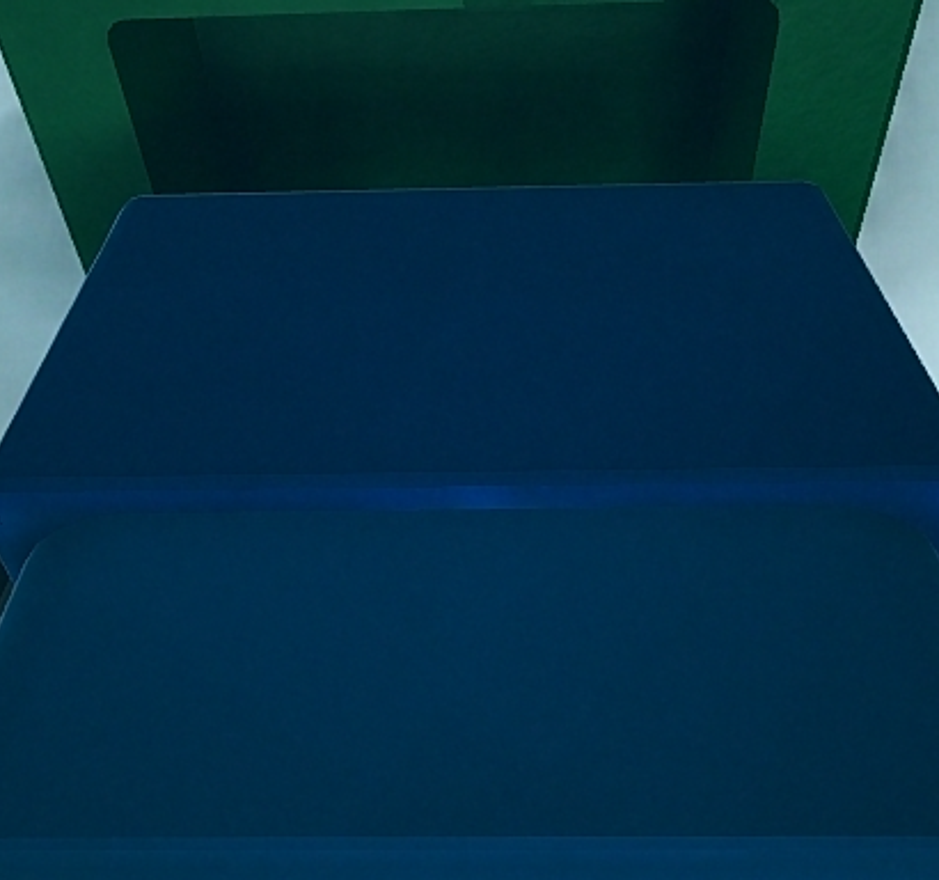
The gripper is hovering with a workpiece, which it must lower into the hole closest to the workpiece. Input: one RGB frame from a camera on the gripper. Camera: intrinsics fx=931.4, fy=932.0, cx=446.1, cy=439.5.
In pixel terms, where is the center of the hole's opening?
(449, 296)
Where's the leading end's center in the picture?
(473, 436)
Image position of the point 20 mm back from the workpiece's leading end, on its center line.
(475, 577)
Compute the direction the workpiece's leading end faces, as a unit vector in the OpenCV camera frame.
[0.01, -0.69, 0.73]
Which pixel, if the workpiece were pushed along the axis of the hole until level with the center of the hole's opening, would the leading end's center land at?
(481, 342)
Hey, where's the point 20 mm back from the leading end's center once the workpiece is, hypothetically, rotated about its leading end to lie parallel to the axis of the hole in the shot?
(460, 576)
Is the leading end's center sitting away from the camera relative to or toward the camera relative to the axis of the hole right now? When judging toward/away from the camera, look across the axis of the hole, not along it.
away
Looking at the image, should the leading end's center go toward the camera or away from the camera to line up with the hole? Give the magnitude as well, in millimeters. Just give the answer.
toward, 6 mm
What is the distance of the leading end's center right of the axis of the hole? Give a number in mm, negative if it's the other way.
5
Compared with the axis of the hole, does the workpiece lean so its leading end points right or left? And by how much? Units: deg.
left, 4.1°
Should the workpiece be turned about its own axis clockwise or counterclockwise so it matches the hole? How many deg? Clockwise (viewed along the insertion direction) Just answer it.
counterclockwise, 1.7°
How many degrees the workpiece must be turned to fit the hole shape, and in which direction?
1.7° counterclockwise
